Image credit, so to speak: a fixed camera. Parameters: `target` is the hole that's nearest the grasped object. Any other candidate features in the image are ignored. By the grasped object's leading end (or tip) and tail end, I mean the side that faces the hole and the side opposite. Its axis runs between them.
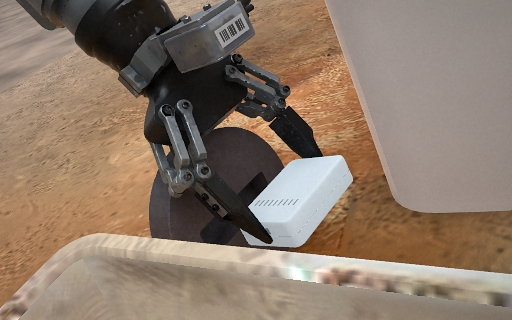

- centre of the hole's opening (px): [238, 212]
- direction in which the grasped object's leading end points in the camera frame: [-0.71, 0.07, 0.70]
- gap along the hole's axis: 23.9 mm
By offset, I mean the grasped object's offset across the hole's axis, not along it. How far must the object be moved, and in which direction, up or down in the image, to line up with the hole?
8.0 mm down
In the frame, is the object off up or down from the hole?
up
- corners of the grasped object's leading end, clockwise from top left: [290, 160], [301, 182], [247, 243], [234, 220]
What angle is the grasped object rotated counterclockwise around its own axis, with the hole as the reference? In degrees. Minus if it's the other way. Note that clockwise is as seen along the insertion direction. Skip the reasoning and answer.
1
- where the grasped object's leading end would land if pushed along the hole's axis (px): [247, 201]
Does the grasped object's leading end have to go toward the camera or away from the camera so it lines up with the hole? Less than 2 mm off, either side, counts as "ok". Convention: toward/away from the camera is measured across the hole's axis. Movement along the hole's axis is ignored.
toward
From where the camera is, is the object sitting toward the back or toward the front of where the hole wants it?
back
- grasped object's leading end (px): [269, 200]
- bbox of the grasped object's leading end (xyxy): [234, 160, 301, 243]
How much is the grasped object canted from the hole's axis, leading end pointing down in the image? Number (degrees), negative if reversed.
-1
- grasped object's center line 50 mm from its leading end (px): [322, 198]
